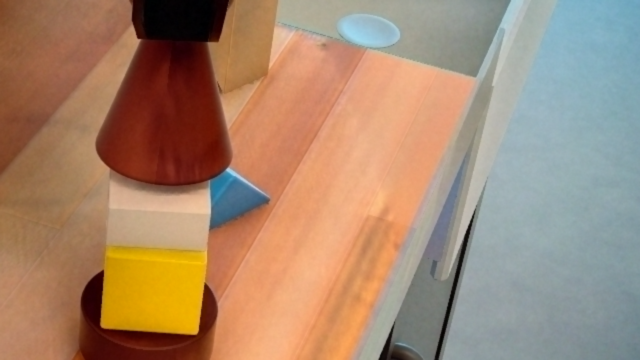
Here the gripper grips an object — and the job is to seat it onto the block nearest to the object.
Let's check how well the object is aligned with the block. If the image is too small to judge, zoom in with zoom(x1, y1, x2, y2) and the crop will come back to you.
zoom(60, 0, 380, 320)
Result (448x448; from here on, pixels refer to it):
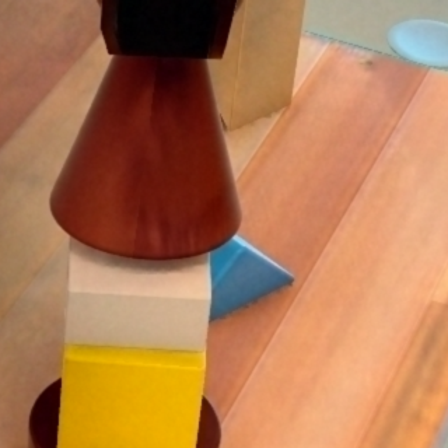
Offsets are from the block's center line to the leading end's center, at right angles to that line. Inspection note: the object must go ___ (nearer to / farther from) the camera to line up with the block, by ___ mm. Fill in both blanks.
Nearer to, 9.7 mm
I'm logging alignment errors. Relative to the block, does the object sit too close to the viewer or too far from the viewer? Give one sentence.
It sits too far from the viewer.
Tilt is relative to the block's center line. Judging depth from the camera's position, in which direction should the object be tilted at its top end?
Toward the camera's position
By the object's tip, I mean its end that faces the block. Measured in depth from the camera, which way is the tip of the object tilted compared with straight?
Toward the camera
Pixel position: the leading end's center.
(145, 213)
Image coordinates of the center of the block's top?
(140, 250)
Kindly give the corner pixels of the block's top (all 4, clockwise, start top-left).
(70, 205), (209, 214), (212, 298), (66, 289)
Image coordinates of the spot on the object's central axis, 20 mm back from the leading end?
(153, 126)
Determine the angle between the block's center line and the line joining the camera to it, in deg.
53.6
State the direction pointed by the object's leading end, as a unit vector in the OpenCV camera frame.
[-0.13, 0.86, 0.50]
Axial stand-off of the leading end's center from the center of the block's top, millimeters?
2.4 mm
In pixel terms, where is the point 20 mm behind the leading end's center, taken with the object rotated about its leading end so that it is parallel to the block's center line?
(153, 132)
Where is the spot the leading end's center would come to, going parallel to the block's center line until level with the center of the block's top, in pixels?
(144, 223)
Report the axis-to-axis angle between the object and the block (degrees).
5.8
